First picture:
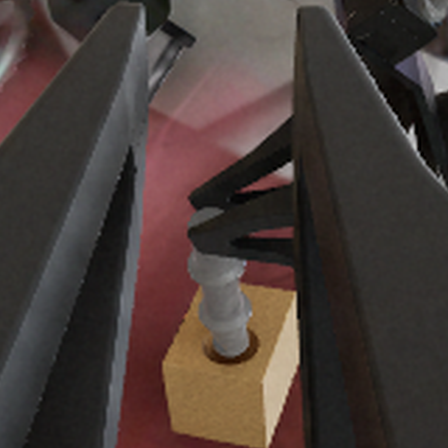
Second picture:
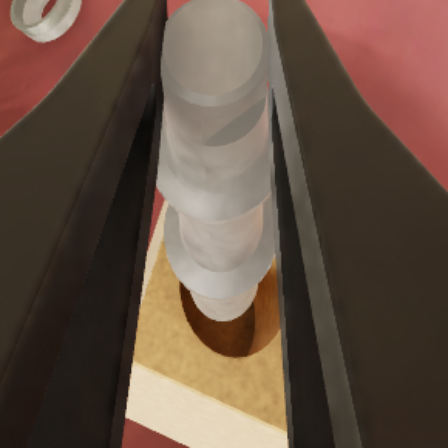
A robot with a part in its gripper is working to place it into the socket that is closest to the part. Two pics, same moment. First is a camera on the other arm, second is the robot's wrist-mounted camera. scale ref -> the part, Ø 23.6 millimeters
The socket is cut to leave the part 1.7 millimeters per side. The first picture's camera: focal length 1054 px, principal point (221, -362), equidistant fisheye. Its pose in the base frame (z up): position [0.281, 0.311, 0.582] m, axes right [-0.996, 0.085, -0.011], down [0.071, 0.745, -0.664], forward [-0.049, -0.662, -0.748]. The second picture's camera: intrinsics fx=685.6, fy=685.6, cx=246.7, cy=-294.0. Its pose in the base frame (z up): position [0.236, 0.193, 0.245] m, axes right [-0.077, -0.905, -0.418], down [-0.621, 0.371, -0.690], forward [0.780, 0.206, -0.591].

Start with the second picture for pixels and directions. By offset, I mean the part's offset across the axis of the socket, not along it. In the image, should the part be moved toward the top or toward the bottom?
Top
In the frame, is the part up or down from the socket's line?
It's down from the line in the frame.
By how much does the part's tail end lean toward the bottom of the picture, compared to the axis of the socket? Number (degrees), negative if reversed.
-1.5
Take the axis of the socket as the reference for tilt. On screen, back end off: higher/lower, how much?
Higher, 1.5°
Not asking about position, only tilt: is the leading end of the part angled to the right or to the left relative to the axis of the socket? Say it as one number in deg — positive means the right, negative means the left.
13.0
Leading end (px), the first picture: (231, 343)
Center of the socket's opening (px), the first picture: (230, 344)
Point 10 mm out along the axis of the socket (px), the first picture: (229, 331)
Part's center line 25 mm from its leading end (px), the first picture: (226, 318)
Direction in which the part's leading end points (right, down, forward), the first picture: [0.09, 0.91, 0.40]
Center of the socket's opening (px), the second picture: (235, 280)
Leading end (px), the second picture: (223, 276)
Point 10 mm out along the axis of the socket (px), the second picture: (244, 268)
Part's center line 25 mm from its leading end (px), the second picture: (222, 239)
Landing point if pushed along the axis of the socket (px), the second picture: (218, 283)
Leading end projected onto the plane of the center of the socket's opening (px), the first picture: (231, 350)
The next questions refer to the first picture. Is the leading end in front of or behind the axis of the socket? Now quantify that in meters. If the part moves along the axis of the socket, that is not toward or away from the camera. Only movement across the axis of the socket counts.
In front, 0.004 m
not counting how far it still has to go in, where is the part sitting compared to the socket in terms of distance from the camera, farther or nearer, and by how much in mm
nearer, 4 mm
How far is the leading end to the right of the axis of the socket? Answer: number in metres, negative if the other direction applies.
0.000
